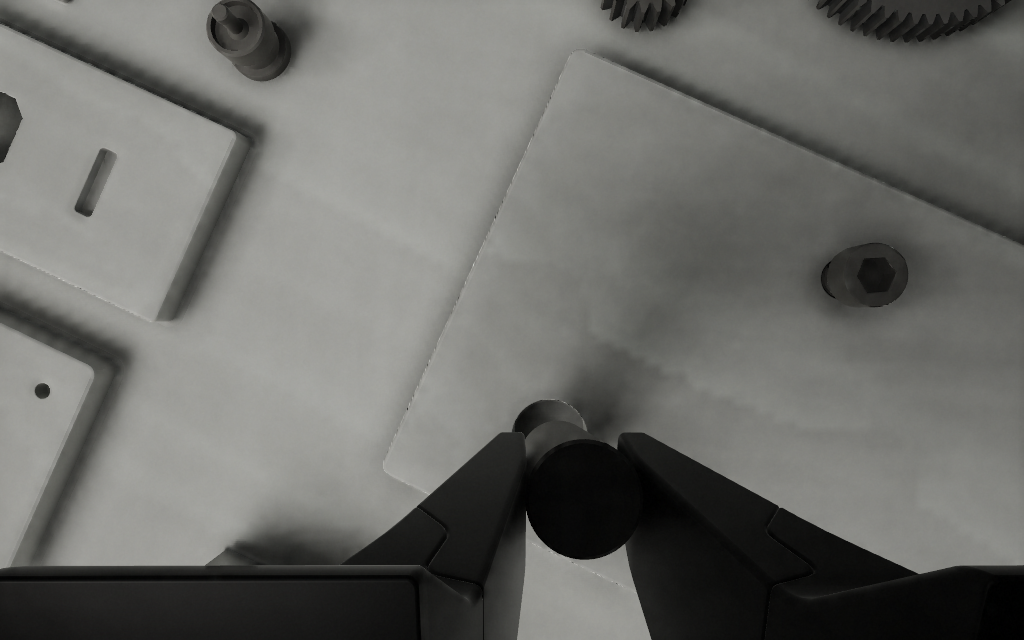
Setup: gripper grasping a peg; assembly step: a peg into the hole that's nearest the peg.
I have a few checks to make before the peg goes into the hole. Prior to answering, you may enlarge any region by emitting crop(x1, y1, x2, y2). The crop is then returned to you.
crop(450, 360, 690, 600)
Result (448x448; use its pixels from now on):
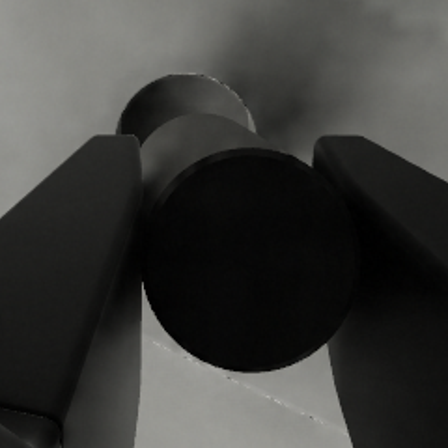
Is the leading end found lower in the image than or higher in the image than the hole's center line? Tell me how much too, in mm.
2.7 mm lower
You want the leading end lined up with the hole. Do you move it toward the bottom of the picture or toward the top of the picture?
Up
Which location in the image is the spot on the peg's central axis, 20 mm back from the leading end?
(216, 208)
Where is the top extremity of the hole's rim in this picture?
(186, 73)
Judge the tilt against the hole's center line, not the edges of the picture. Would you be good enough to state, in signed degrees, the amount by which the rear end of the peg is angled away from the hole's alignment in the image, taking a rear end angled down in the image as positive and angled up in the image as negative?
-6°
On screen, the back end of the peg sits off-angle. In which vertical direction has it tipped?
Up
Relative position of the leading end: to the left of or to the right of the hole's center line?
Right
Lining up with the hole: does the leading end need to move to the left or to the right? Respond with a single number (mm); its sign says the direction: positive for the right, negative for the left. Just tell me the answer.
-1.6
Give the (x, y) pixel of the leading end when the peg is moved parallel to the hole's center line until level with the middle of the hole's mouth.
(199, 166)
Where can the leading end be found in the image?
(201, 185)
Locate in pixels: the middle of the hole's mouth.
(186, 143)
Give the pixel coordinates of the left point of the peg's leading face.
(130, 184)
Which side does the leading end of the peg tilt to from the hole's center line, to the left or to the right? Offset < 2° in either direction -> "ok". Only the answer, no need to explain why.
Left
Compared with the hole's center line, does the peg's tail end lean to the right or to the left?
Right
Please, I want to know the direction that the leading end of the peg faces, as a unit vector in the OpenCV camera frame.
[0.00, 0.10, 1.00]
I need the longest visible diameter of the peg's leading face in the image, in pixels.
145
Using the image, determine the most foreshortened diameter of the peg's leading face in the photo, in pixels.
142
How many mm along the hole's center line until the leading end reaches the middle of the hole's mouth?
Unclear from nearly end-on: probably 4 to 20 mm. A side view would help.
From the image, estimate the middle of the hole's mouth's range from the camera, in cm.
15.0 cm
